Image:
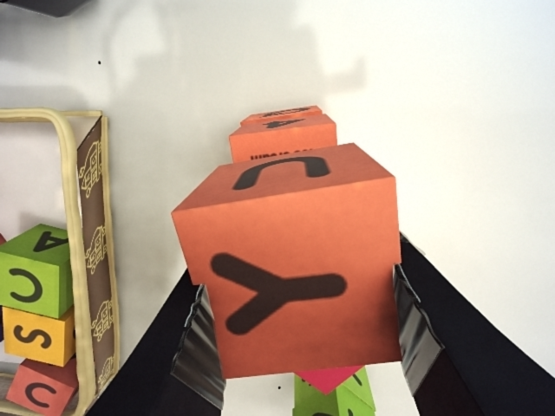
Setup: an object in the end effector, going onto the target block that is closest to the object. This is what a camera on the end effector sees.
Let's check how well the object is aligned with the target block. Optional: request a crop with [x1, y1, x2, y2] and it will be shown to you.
[140, 90, 400, 350]
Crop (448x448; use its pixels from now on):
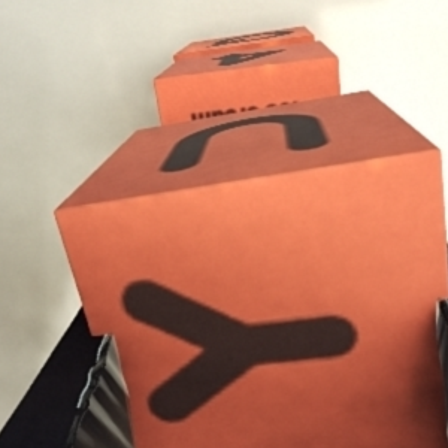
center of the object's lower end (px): [269, 219]
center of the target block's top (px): [255, 157]
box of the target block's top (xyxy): [151, 54, 350, 246]
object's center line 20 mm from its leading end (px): [269, 257]
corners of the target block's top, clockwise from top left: [151, 78], [339, 54], [350, 230], [181, 246]
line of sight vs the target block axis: 16 deg
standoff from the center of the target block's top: 0.0348 m
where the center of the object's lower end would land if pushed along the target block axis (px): [268, 171]
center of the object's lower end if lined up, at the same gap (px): [252, 201]
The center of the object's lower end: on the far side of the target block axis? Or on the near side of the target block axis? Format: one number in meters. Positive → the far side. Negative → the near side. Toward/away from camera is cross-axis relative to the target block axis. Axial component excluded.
0.0040
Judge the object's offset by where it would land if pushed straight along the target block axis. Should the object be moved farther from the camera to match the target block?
No
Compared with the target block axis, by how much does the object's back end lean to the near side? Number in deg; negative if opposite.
1
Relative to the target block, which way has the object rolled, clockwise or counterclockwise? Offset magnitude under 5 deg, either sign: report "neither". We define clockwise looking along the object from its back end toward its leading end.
neither
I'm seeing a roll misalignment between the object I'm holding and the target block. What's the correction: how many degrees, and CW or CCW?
3° CW
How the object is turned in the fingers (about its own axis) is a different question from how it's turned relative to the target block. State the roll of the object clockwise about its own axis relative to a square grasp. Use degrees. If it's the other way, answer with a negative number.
-1
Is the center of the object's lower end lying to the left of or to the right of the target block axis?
right
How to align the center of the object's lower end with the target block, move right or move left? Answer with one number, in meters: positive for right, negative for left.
-0.0039
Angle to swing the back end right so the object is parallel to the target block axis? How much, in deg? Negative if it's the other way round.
0
